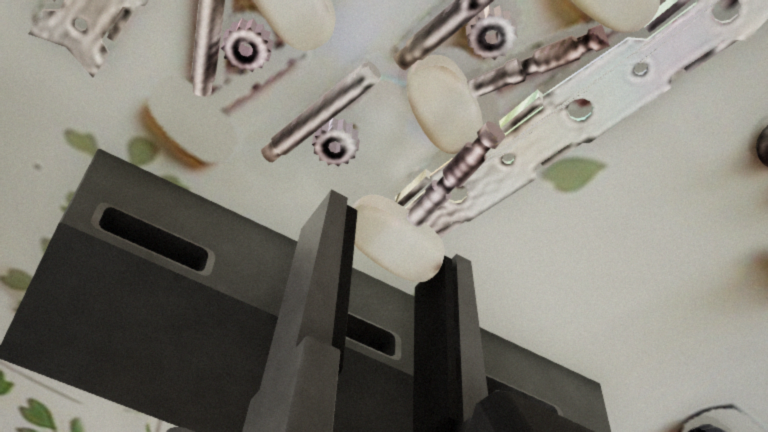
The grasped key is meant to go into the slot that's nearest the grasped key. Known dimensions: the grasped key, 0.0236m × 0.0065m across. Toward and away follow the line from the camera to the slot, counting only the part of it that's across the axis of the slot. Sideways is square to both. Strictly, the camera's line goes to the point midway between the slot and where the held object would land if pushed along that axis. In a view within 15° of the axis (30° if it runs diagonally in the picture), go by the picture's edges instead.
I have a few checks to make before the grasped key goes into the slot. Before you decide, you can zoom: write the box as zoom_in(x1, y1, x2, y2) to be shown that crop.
zoom_in(260, 0, 670, 410)
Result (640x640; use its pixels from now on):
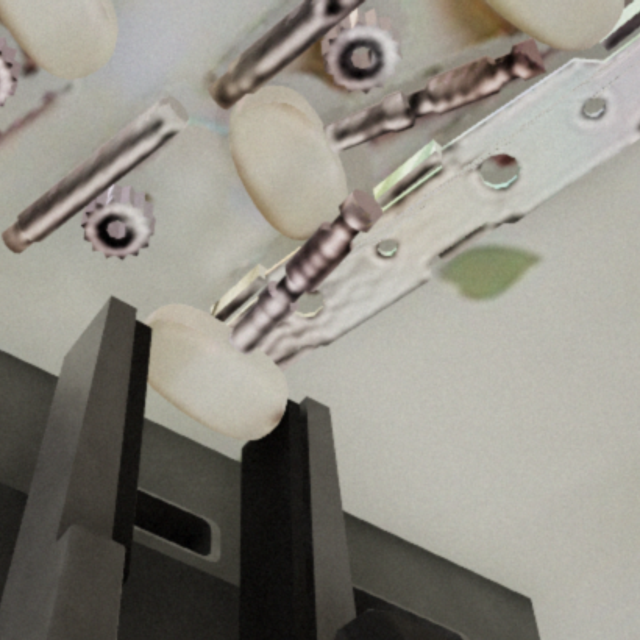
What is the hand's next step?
Tilt the grasped key's back end 2.9° left, pivoting on its leading end. Roll it 11.6° counterclockwise, as seen from its back end. Move the grasped key 5.2 mm right and 2.7 mm to the far side. Then slide it straight in.
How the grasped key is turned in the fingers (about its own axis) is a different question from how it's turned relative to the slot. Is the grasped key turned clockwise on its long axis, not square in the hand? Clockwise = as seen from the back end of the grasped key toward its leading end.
yes
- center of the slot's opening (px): (142, 509)
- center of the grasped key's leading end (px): (184, 402)
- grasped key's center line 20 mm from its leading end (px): (265, 312)
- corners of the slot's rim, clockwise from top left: (73, 460), (211, 522), (210, 559), (68, 496)
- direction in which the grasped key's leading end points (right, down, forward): [-0.56, 0.64, 0.53]
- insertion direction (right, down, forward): [-0.52, 0.67, 0.53]
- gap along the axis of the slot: 22.3 mm
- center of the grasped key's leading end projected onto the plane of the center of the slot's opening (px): (108, 497)
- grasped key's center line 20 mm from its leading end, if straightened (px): (260, 307)
